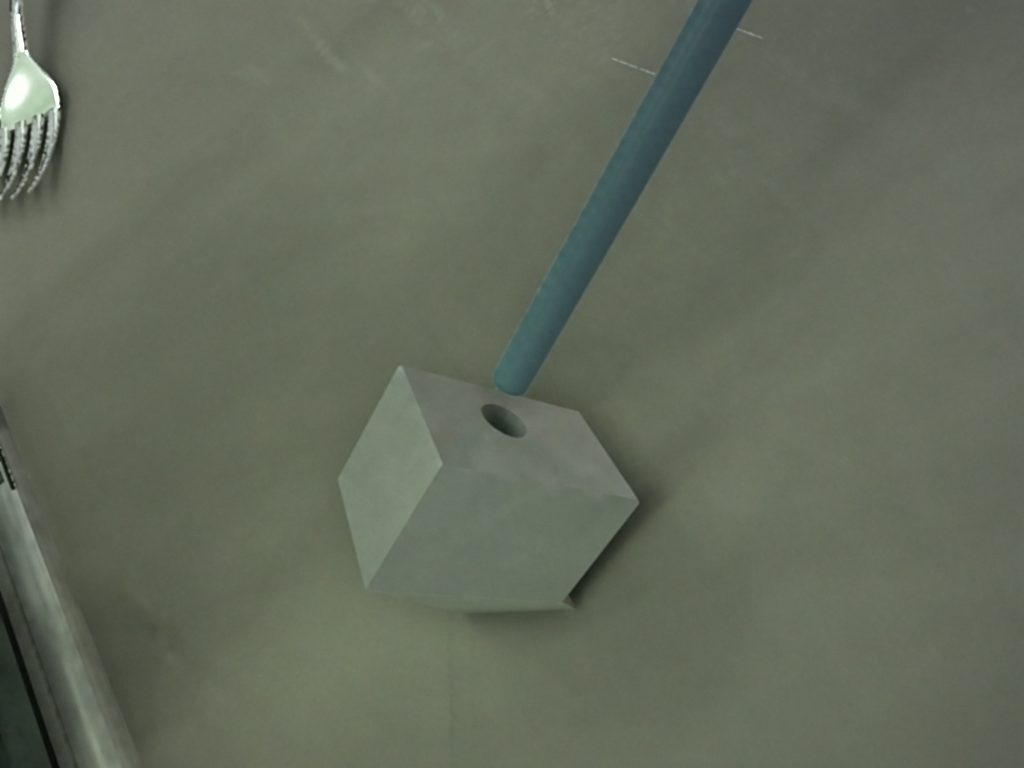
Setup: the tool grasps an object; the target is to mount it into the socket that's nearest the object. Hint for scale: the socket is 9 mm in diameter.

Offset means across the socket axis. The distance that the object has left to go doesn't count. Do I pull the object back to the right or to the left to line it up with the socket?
right
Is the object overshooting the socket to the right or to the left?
left
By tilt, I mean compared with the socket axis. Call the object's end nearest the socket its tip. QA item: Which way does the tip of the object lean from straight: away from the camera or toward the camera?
The tip leans 3.5° away from the camera.
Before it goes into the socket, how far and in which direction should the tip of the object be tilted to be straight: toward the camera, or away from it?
3.5° toward the camera
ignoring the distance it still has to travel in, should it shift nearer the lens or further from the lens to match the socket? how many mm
further from the lens, 1.3 mm
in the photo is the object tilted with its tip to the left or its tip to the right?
right
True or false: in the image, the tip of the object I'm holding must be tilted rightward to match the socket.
False
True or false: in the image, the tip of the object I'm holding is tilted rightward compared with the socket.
True
